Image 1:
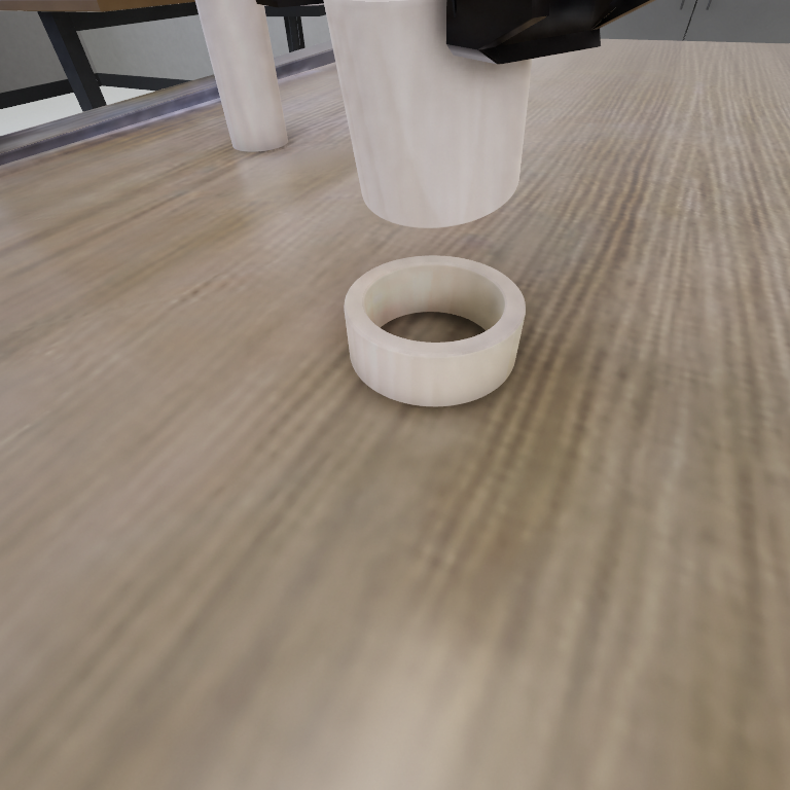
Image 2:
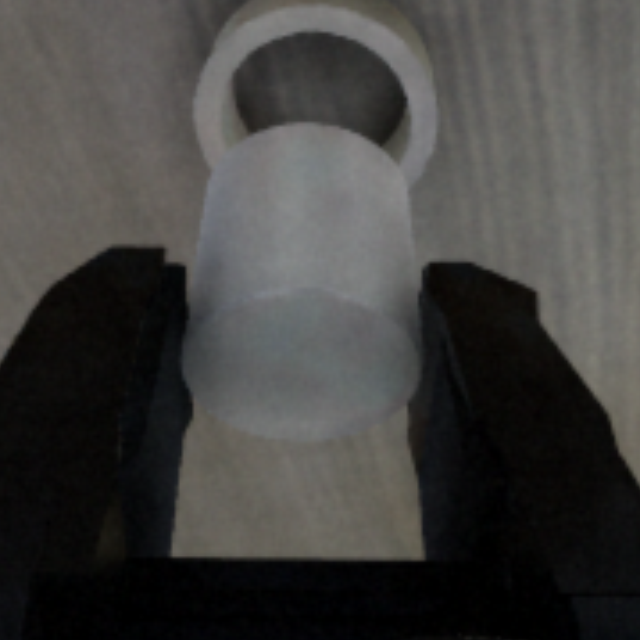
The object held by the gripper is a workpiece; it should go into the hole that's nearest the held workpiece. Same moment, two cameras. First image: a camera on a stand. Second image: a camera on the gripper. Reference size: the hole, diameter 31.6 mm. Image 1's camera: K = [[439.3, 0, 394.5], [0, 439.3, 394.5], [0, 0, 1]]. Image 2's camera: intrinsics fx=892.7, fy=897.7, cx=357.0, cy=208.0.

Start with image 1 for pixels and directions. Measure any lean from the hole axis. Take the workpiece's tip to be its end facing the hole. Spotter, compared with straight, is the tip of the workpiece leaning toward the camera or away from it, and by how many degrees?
Away from the camera, 10.8°
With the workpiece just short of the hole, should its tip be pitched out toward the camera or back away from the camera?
Out toward the camera
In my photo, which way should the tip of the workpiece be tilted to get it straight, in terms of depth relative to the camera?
Toward the camera
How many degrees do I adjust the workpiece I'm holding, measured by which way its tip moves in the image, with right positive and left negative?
-4.7°
